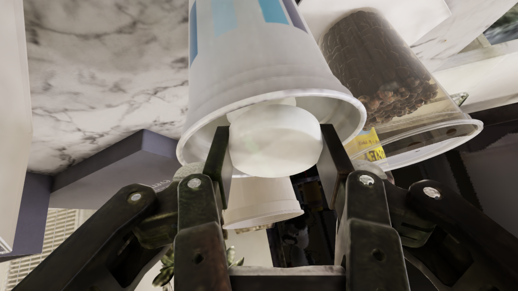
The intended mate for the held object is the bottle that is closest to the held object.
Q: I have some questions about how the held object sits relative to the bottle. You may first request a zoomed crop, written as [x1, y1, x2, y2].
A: [180, 50, 320, 190]
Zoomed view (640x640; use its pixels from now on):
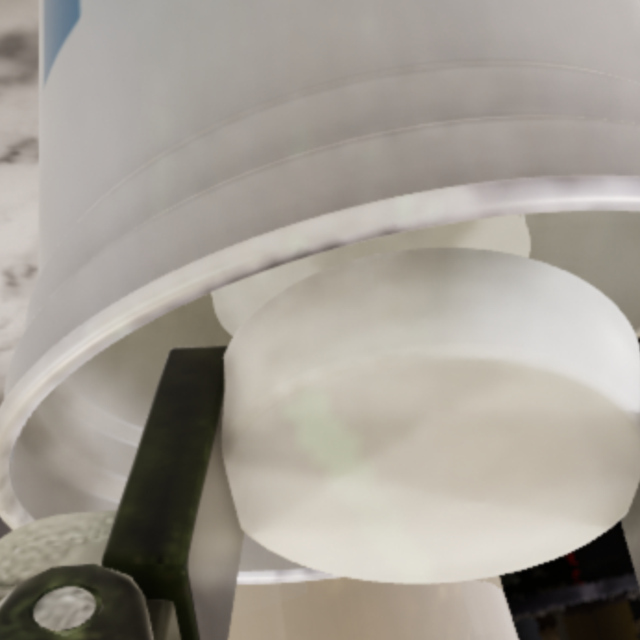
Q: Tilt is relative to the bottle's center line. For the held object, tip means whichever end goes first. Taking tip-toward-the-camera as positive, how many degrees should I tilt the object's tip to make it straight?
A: 13 degrees
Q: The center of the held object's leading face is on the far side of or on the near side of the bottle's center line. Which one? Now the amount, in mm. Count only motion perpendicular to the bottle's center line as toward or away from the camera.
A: Near side, 8 mm
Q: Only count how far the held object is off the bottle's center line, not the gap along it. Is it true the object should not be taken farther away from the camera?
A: No
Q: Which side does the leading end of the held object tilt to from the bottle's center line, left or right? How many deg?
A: Right, 8°
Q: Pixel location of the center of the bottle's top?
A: (373, 283)
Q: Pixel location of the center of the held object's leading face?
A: (428, 390)
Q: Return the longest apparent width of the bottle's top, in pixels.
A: 323 px
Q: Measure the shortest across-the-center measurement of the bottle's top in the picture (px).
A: 164 px
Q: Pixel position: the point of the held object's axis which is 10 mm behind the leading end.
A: (433, 465)
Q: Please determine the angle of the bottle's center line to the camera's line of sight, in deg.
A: 60°
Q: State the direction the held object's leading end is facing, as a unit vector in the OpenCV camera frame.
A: [-0.02, -0.83, 0.56]
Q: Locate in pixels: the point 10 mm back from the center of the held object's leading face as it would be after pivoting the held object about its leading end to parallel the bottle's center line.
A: (447, 472)
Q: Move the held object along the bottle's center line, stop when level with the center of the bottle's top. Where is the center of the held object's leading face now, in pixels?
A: (394, 244)
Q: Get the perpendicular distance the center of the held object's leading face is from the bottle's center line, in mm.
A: 9 mm
